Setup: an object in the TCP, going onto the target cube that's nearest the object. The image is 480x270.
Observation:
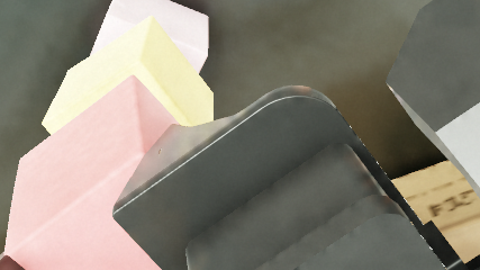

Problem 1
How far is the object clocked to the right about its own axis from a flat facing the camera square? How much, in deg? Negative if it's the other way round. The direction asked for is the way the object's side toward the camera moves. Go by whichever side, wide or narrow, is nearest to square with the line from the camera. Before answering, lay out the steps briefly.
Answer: Across its leading end, its midline runs from (68, 203) to (179, 121)
Square to the camera, that would run from (51, 171) to (193, 155)
So it's rolled about 35° to the left
=> -35

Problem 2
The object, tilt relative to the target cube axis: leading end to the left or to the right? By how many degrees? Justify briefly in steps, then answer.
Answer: Leading end at (123, 163)
30 mm back along its center line: (130, 244)
If it were straight, that would be at (103, 246)
The difference has a component of 26.0 px to the right
At about 4.88 px/mm, that's 26.0 / 4.88 = 5.3 mm
Its tail end leans asin(5.3 / 30) = 10° that way, so its leading end points to the left
=> 10 degrees left

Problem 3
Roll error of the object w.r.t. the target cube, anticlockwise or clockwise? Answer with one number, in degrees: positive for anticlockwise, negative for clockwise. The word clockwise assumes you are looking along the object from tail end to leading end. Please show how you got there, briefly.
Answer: Across its leading end, its midline runs from (68, 203) to (179, 121)
Matched to the target cube, that would run from (67, 202) to (180, 122)
So it's rolled about 2° anticlockwise
=> 2

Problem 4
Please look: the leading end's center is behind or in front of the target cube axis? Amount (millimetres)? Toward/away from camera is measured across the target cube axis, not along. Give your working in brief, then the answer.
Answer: Leading end at (123, 163), target cube at (126, 139)
Gap along the axis ≈ 19.2 mm
Pushed straight on, it lands at (132, 123)
Its miss has a component of 16.6 px toward the viewer
Scale that way ≈ 3.11 px/mm
Offset = 16.6 / 3.11 = 5.3 mm
=> 5.3 mm in front

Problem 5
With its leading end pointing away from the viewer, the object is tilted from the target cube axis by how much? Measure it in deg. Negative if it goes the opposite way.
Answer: 3
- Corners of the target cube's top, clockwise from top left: (39, 124), (139, 59), (214, 154), (115, 210)
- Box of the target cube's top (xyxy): [39, 59, 214, 210]
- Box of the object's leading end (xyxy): [18, 70, 222, 246]
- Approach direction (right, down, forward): [0.06, -0.37, 0.93]
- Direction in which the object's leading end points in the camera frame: [-0.12, -0.36, 0.92]
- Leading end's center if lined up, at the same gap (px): (116, 180)
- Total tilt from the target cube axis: 11 degrees
